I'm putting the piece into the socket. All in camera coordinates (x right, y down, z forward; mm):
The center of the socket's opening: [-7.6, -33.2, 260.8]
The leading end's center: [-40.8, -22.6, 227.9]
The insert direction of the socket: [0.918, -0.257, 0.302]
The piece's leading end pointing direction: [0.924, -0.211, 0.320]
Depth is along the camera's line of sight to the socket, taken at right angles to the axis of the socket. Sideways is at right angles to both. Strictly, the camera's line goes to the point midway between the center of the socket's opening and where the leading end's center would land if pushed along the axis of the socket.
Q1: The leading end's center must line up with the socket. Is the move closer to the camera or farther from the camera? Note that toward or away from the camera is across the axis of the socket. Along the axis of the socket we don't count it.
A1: Farther
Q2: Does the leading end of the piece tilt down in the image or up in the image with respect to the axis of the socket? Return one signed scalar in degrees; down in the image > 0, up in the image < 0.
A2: +3
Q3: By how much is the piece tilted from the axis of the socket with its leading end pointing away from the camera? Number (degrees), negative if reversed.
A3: +1
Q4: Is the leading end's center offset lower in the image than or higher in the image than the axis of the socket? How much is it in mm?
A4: 2 mm higher
